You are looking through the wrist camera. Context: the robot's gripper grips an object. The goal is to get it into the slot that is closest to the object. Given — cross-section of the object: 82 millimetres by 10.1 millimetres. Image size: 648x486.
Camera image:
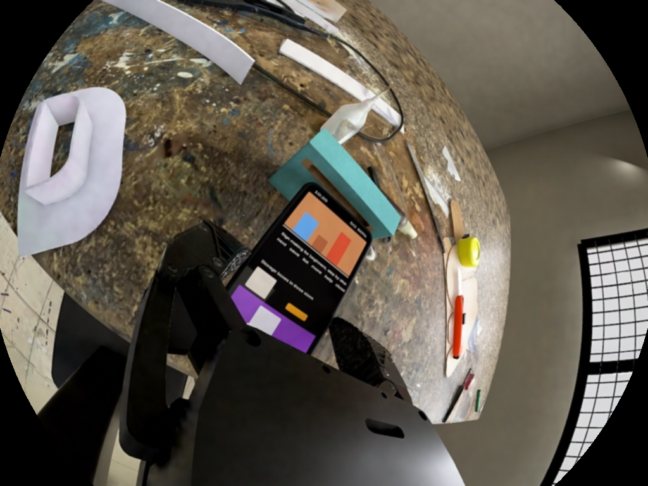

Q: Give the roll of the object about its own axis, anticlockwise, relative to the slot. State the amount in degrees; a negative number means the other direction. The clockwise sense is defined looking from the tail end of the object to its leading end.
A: 8

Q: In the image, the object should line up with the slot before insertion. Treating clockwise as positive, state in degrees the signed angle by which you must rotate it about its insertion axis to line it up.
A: +8°

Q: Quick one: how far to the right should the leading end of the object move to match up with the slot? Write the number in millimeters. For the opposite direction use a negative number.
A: -8.0

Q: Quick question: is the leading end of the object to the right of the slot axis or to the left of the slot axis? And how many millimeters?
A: right, 8.0 mm
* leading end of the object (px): (342, 209)
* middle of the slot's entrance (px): (339, 197)
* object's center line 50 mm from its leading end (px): (315, 251)
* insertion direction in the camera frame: [0.47, -0.76, 0.44]
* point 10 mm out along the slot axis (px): (335, 204)
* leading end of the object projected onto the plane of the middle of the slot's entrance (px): (347, 201)
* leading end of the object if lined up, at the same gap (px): (334, 205)
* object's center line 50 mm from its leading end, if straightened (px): (315, 252)
